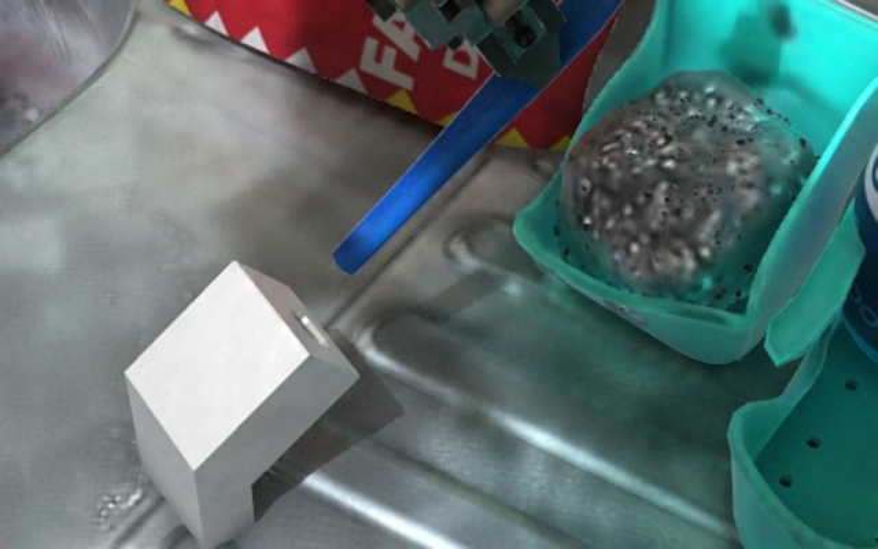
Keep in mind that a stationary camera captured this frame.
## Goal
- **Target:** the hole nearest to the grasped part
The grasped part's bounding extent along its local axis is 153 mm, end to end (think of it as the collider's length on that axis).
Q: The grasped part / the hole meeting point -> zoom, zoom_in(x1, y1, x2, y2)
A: zoom_in(230, 160, 450, 380)
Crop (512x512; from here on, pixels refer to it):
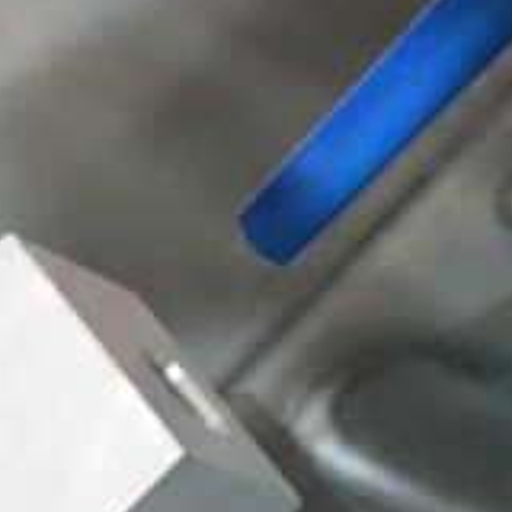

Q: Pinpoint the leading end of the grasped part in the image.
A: [256, 248]

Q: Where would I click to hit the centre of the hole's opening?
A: [180, 385]

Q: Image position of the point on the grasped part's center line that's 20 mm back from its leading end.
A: [372, 125]

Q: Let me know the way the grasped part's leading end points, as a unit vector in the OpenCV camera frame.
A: [-0.68, 0.70, 0.23]

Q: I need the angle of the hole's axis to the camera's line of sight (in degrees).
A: 78

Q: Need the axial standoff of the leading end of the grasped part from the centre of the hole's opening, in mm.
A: 17.2

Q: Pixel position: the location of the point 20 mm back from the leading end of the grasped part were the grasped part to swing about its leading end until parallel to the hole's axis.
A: [377, 126]

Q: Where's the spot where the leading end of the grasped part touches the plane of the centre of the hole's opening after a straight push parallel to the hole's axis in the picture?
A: [152, 353]

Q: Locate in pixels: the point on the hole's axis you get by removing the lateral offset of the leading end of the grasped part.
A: [284, 281]

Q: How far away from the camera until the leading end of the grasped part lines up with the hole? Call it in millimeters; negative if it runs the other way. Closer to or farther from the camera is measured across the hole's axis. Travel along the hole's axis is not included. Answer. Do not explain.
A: -2.0

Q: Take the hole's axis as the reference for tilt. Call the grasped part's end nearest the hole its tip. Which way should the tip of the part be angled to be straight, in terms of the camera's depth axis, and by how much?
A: Toward the camera, 6°

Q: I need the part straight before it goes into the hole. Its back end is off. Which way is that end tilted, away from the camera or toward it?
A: Toward the camera.

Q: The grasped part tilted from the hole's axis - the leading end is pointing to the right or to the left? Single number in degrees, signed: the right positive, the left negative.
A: 1
